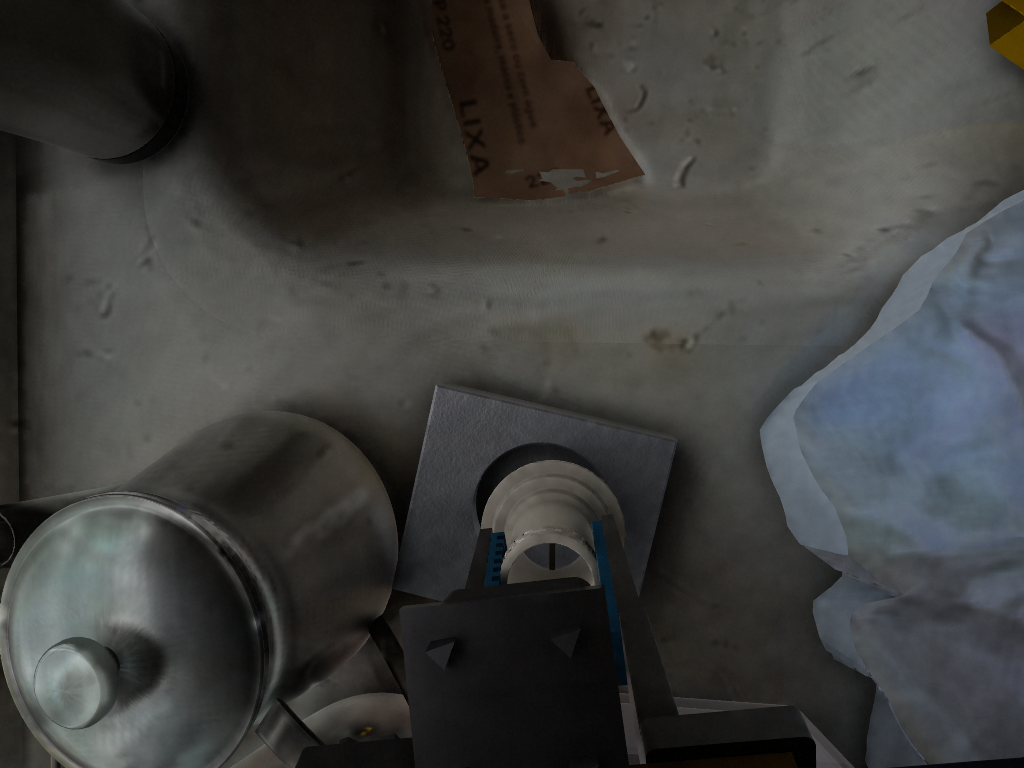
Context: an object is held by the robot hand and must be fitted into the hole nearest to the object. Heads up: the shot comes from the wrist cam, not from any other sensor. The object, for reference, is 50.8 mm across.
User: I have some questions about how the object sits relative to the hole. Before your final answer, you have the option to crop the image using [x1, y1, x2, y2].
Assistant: [360, 360, 680, 680]
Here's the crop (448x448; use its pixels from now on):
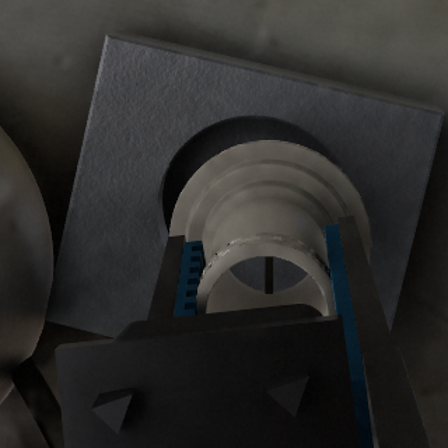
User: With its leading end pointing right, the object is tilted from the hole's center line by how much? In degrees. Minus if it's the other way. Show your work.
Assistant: Leading end at (269, 239)
30 mm back along its center line: (268, 277)
If it were straight, that would be at (267, 279)
The difference has a component of 0.7 px right
At about 4.58 px/mm, that's 0.7 / 4.58 = 0.2 mm
Its back end leans asin(0.2 / 30) = 0° that way
=> 0
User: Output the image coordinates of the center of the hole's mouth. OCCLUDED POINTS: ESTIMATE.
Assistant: (254, 213)
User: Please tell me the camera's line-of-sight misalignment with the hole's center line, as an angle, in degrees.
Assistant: 15
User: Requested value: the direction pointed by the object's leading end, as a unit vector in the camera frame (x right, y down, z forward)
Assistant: [0.08, -0.04, 1.00]
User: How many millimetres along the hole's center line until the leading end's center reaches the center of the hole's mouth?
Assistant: Can't tell exactly from nearly end-on: roughly 8 to 34 mm. A look from the side would settle it.
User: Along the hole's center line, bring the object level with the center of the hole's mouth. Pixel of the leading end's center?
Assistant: (271, 216)
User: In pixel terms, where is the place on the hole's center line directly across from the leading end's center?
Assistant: (251, 235)
